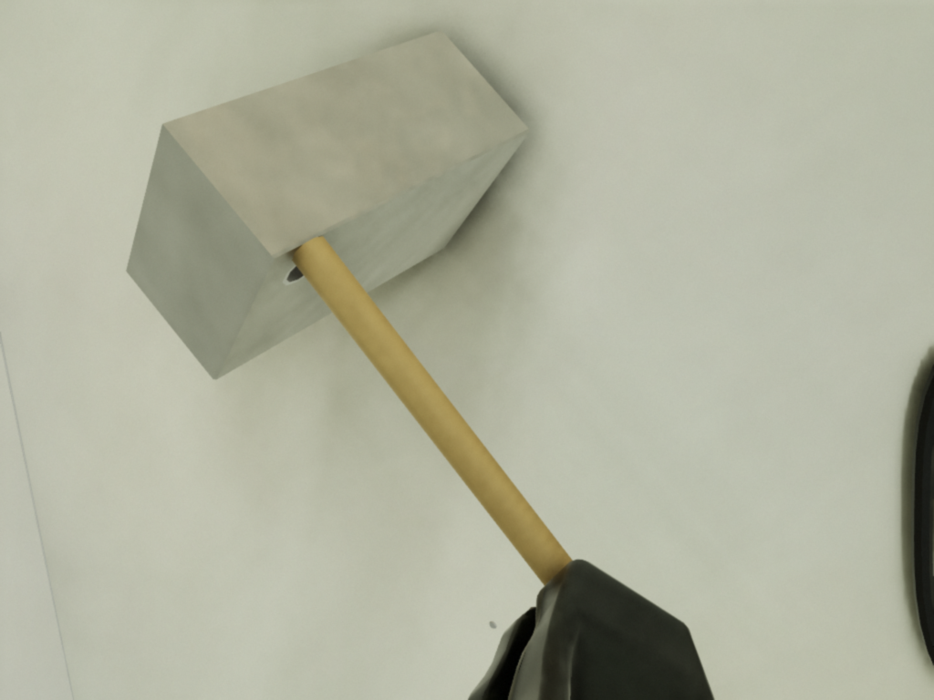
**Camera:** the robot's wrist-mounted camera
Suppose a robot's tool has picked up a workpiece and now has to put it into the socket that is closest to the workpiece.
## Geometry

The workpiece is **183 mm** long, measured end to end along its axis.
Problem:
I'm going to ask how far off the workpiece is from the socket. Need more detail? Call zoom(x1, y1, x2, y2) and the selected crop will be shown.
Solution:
zoom(250, 170, 460, 380)
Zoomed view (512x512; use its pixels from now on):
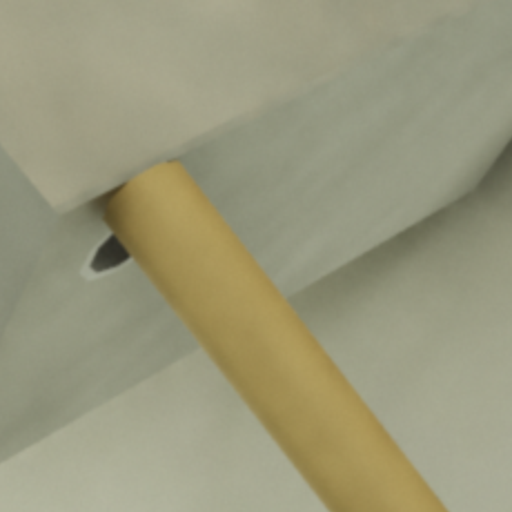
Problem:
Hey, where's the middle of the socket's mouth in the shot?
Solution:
[133, 236]
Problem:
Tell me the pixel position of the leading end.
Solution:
[144, 194]
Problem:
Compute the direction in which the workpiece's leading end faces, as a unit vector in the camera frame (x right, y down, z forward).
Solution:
[-0.61, -0.77, 0.20]
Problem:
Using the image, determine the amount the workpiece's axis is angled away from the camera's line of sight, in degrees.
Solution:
67 deg
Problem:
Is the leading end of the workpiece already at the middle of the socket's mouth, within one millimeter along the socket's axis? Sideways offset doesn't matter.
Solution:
Yes
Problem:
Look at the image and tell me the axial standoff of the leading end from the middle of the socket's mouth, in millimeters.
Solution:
1 mm
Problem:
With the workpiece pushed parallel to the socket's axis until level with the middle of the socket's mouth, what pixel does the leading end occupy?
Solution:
[139, 188]
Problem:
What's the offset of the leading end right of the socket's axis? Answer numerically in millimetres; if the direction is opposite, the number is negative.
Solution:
2
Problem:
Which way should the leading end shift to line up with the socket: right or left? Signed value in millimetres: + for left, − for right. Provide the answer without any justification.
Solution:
2
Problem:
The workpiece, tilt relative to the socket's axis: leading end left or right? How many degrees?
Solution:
Right, 2 deg
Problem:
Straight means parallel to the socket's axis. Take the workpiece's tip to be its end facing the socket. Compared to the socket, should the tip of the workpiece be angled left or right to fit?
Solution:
Left.
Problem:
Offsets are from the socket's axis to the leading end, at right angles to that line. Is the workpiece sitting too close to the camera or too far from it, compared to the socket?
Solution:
Too close
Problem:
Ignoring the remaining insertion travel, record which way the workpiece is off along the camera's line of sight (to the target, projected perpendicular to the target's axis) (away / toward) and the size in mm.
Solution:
Toward, 8 mm
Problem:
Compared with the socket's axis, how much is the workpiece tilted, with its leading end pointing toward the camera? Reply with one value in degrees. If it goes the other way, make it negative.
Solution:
-5
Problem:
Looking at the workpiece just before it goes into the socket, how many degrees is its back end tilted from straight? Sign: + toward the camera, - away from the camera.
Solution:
+5°
